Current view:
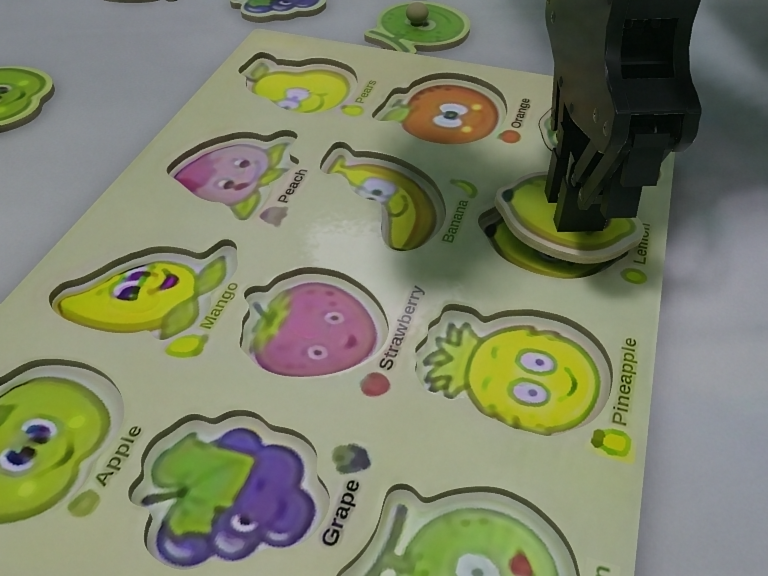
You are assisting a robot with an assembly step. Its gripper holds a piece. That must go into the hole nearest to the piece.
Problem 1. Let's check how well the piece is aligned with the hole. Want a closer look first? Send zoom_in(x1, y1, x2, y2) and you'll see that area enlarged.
zoom_in(370, 60, 690, 380)
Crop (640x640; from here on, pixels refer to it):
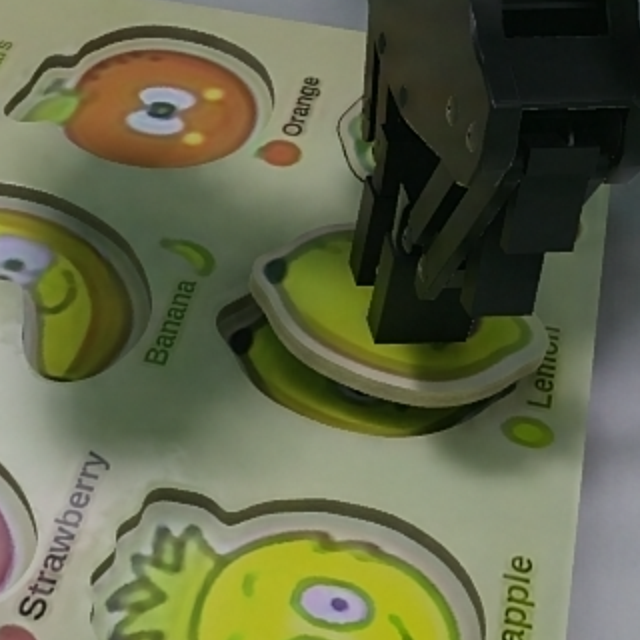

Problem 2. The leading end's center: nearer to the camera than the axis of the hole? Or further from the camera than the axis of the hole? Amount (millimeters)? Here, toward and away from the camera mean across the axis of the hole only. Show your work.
Leading end at (395, 316), hole at (366, 343)
Gap along the axis ≈ 4.2 mm
Pushed straight in, it lands at (391, 333)
Its miss has a component of 15.1 px further from the camera
Scale that way ≈ 3.33 px/mm
Offset = 15.1 / 3.33 = 4.5 mm
Final answer: 4.5 mm further

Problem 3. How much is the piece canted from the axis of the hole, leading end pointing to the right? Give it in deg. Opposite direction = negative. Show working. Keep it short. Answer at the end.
Leading end at (395, 316)
10 mm back along its center line: (408, 277)
If it were straight, that would be at (404, 277)
The difference has a component of 4.6 px to the right
At about 5.39 px/mm, that's 4.6 / 5.39 = 0.9 mm
Its rear end leans asin(0.9 / 10) = 5° that way, so its leading end points to the left
Final answer: -5

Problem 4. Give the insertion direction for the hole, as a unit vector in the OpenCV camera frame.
[0.01, 0.69, 0.72]

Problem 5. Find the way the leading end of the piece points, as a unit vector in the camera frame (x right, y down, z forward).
[-0.08, 0.68, 0.73]

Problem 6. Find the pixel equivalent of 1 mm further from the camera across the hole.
3.4

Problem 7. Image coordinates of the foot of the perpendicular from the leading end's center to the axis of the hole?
(370, 327)
